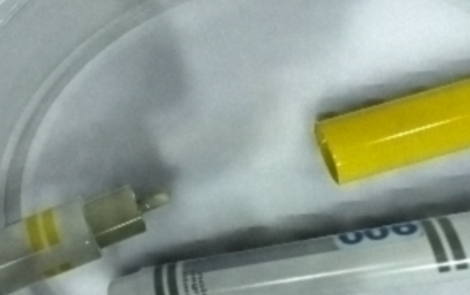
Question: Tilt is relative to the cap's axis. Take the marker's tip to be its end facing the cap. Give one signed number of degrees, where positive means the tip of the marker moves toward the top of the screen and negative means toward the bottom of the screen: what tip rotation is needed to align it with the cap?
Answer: -5

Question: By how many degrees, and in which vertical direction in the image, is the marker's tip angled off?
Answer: 5° up

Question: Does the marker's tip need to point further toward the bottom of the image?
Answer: Yes

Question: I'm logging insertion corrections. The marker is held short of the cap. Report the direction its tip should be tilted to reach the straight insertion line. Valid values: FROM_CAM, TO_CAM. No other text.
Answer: TO_CAM

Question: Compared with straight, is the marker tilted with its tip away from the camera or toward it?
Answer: It's tilted with its tip away from the camera.

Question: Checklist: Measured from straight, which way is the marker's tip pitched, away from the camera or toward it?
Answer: The tip is pitched 7° away from the camera.

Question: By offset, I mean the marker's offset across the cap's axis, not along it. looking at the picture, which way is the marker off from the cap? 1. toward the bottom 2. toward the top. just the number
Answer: 2

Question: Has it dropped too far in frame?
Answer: No

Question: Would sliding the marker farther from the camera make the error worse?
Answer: No

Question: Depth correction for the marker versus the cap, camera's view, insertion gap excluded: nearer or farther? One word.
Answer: farther
